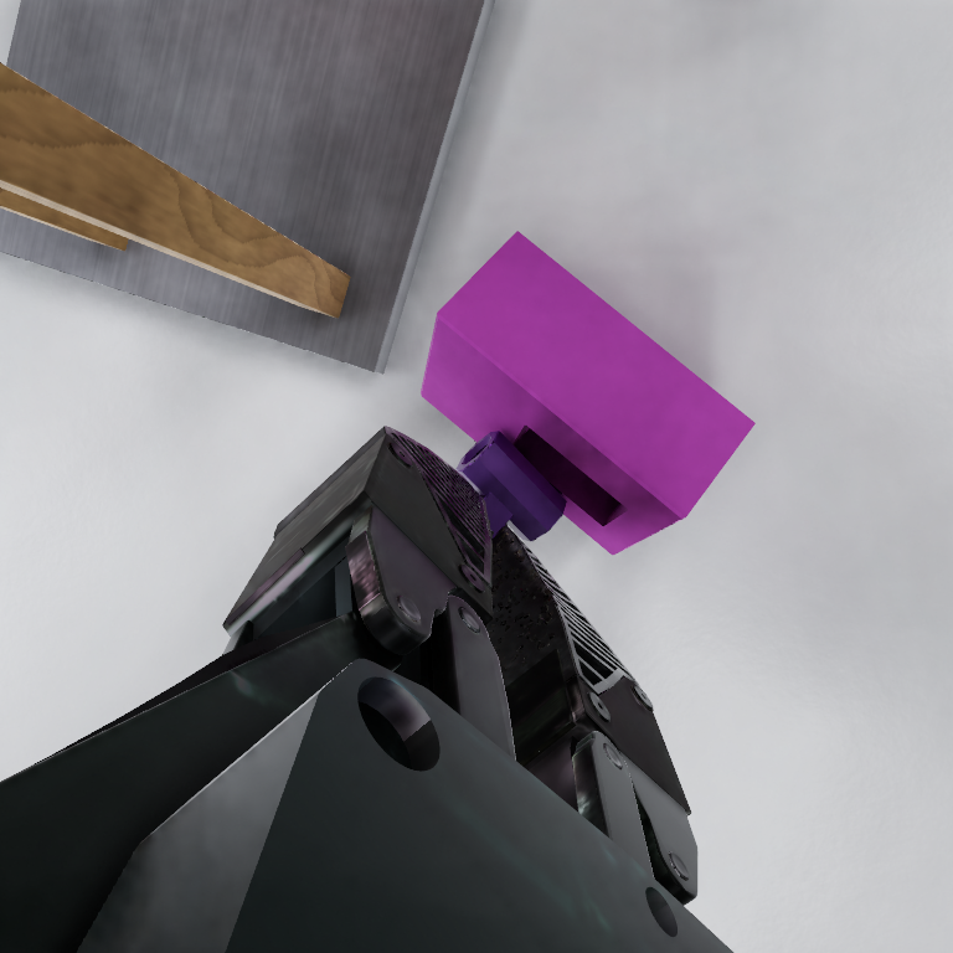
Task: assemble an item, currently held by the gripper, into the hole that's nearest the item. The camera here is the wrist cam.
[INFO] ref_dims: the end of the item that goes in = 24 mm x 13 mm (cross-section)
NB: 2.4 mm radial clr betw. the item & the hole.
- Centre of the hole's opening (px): (565, 477)
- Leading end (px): (529, 466)
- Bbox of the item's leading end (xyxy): [489, 429, 570, 502]
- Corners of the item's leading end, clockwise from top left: (489, 431), (501, 429), (570, 502), (555, 500)
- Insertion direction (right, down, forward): [0.63, -0.72, 0.30]
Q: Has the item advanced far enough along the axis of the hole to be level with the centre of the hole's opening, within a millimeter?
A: Yes
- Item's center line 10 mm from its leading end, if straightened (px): (503, 497)
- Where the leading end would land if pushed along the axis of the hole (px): (531, 464)
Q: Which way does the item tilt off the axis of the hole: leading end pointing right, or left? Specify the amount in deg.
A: Right, 2.0°
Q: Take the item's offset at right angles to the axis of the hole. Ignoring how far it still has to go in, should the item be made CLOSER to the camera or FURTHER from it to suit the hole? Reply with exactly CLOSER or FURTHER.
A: CLOSER
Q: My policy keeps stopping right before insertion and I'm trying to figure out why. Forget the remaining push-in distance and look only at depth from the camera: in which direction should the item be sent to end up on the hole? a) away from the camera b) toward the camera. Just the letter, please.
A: b
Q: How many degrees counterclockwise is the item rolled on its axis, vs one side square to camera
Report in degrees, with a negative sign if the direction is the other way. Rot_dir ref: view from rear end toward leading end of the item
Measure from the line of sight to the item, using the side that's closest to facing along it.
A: -15.9
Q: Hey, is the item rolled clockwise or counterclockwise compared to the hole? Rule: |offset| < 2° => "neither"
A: Clockwise
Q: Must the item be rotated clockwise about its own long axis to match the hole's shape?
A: No
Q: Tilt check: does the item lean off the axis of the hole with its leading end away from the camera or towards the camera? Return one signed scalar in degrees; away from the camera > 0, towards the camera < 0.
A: -5.5
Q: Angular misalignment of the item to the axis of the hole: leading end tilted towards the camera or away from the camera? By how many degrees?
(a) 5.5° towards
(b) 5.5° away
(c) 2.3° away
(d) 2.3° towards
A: a
